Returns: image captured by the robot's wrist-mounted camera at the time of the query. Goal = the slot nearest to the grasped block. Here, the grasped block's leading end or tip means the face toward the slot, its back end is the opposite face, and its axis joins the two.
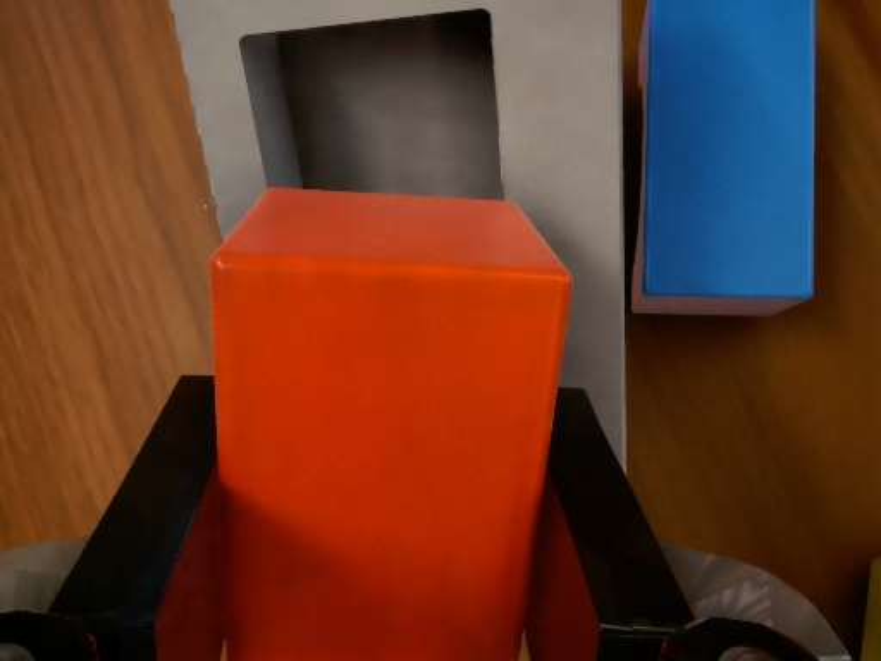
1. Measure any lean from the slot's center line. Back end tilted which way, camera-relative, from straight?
Toward the camera.
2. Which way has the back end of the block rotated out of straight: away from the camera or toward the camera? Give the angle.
Toward the camera, 4°
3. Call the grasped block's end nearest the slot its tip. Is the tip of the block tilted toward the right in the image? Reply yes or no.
no
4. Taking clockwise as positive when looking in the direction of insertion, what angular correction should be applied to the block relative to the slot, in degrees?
-10°
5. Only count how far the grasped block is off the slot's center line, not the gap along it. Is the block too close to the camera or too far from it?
Too far
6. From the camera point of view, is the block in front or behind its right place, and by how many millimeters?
Behind, 17.5 mm
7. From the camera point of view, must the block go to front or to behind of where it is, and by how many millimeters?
To front, 17.5 mm
